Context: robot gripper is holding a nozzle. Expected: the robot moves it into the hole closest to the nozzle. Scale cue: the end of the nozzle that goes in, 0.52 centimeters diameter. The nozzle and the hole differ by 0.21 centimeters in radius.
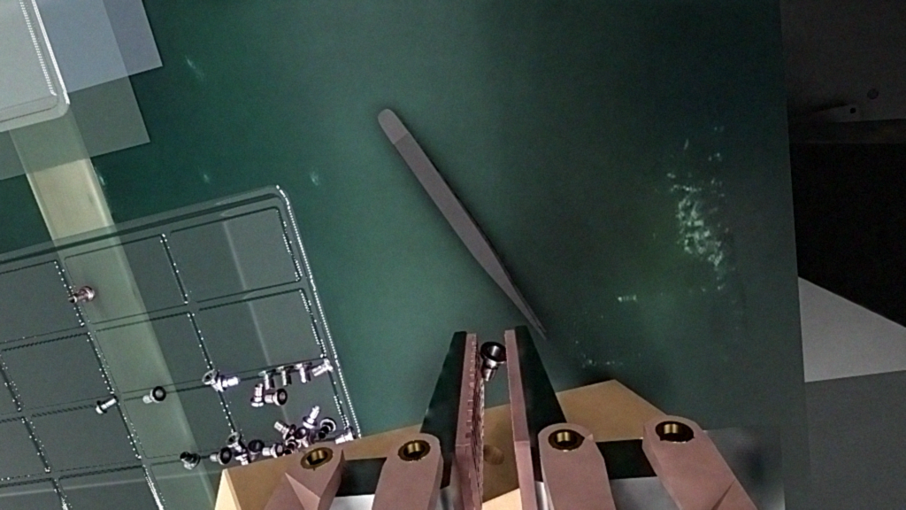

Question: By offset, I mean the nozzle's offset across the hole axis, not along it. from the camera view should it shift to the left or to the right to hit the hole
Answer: to the right
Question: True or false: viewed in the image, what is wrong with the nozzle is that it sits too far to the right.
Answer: False
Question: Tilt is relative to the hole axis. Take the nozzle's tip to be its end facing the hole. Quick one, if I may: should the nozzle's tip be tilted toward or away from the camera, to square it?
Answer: Toward
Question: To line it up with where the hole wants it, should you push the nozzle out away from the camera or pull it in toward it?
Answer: Push out
